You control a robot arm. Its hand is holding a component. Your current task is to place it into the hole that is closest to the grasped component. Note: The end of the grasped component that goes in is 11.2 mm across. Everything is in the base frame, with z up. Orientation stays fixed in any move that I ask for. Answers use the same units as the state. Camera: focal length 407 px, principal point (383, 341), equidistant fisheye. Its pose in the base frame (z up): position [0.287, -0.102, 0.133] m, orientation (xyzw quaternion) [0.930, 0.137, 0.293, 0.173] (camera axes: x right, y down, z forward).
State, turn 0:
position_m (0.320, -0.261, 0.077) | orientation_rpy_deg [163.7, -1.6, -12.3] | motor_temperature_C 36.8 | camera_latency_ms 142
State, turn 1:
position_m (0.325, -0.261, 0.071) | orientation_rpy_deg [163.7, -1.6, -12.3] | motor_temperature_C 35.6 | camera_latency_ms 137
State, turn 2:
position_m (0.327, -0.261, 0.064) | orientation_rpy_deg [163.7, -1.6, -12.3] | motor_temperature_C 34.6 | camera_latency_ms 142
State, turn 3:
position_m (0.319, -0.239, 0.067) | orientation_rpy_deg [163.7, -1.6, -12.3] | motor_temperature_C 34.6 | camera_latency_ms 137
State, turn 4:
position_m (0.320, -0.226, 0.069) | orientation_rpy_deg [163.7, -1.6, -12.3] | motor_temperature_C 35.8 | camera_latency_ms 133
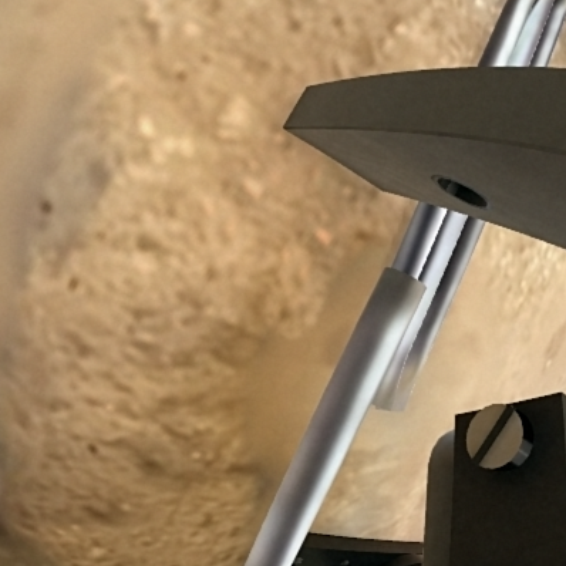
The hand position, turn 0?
(0.320, -0.261, 0.077)
